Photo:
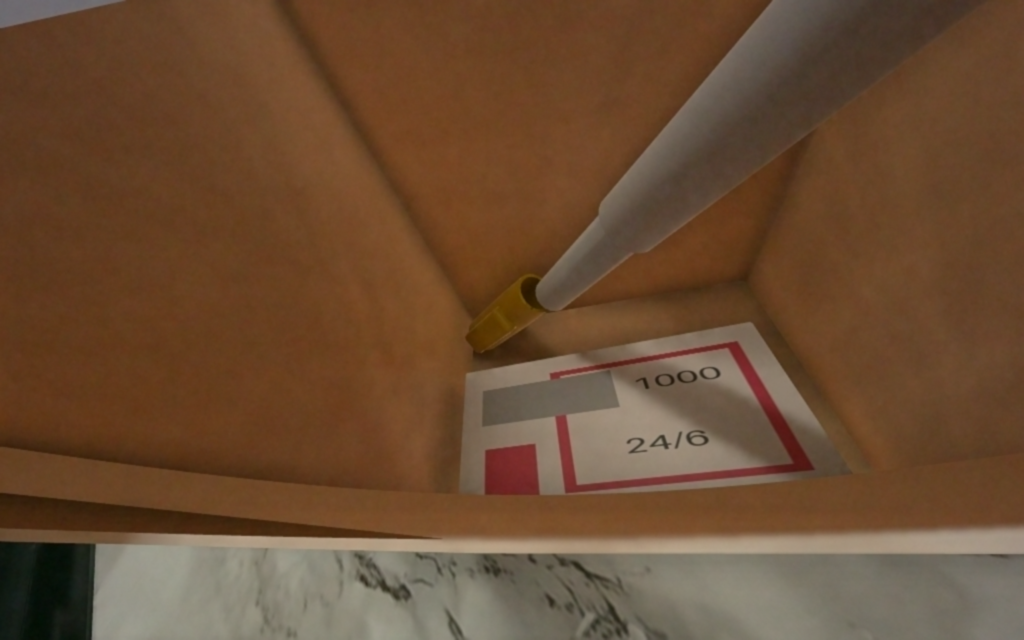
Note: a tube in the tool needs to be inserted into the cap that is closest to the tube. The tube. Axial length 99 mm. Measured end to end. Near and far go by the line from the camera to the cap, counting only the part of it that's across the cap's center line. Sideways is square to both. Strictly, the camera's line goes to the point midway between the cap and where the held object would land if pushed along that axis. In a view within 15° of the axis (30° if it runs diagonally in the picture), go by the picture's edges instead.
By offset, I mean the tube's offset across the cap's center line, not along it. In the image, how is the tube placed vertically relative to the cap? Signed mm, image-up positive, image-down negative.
-2.4 mm

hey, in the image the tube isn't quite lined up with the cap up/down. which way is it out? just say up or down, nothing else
down

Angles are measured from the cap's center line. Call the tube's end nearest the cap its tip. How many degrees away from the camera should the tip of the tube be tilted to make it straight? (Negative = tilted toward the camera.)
-12.9°

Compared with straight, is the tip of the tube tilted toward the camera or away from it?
The tip is tilted 12.9° away from the camera.

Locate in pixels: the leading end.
(552, 294)

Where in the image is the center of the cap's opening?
(536, 292)

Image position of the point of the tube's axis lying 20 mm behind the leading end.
(604, 245)

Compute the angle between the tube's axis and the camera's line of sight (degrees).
33.7

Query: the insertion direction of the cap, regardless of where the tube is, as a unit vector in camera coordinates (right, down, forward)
[-0.49, 0.37, 0.79]

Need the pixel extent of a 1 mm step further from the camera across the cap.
3.1

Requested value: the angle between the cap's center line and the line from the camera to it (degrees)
44.4

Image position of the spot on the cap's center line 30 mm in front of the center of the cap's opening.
(644, 207)

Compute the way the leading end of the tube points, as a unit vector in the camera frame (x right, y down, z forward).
[-0.29, 0.31, 0.91]

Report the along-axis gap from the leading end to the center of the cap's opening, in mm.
4.9

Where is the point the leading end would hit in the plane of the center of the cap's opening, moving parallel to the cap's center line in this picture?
(539, 303)
